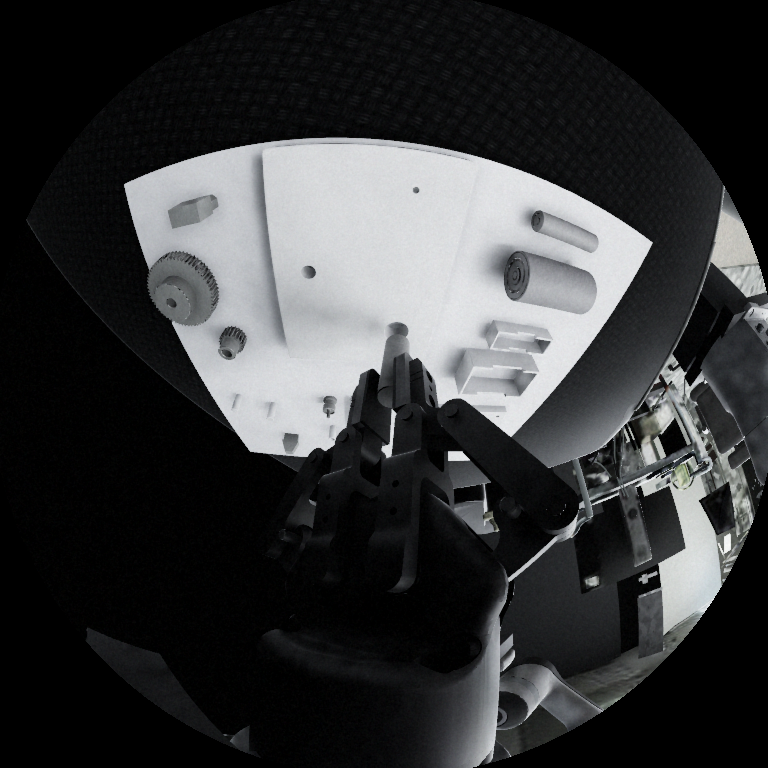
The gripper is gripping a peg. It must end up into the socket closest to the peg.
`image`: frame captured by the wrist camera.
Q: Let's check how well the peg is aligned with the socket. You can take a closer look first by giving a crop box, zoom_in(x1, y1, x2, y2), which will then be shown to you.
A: zoom_in(300, 290, 450, 440)
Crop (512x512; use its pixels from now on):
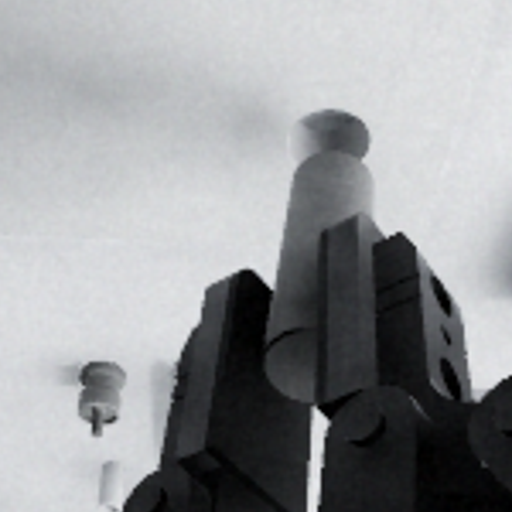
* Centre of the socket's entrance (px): (328, 142)
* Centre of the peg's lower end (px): (333, 185)
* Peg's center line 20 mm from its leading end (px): (326, 249)
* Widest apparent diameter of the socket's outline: 83 px
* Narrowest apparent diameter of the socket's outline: 62 px
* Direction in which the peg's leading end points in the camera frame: [0.10, -0.66, 0.75]
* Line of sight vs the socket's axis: 40.9 deg
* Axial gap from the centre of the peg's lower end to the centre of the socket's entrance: 16.6 mm
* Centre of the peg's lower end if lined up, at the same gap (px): (332, 199)
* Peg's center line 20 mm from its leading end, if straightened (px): (339, 265)
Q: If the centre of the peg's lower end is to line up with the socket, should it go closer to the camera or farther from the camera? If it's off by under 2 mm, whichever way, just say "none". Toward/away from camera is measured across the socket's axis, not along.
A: Farther
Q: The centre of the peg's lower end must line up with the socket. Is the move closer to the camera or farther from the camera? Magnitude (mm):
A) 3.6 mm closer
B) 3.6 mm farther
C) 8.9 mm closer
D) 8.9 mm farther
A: B
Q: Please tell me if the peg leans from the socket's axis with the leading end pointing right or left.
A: Right
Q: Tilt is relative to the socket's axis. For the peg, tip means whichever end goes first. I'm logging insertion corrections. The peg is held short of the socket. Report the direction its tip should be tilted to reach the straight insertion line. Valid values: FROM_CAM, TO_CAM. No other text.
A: TO_CAM
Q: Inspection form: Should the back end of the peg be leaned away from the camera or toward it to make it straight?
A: The back end should be leaned 11.0° away from the camera.
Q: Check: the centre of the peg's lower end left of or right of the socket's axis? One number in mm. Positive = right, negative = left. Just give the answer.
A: 0.3
